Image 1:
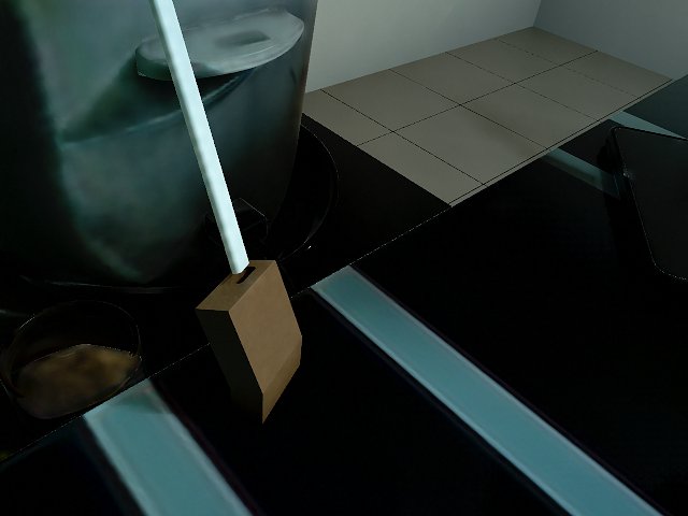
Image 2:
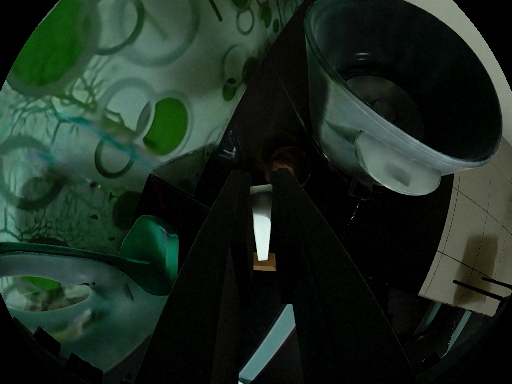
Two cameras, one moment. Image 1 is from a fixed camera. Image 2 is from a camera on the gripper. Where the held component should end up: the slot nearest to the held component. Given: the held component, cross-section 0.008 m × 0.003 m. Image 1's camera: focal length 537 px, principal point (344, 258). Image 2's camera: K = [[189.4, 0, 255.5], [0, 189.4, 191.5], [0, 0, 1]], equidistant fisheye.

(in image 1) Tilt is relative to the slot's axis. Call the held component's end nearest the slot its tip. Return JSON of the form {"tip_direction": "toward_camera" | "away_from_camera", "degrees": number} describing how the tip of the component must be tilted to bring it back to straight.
{"tip_direction": "away_from_camera", "degrees": 6}
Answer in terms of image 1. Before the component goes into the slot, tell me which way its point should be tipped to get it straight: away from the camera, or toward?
Away
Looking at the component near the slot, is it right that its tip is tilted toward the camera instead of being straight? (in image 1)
Yes
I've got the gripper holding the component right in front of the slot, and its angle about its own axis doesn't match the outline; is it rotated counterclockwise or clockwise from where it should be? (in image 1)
It's rotated 13° counterclockwise from where it should be.
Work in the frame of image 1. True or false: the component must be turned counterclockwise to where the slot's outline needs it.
False
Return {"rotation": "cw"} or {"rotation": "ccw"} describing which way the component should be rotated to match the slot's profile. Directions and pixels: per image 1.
{"rotation": "cw"}
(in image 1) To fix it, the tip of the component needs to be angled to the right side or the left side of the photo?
It needs to be angled to the right side.
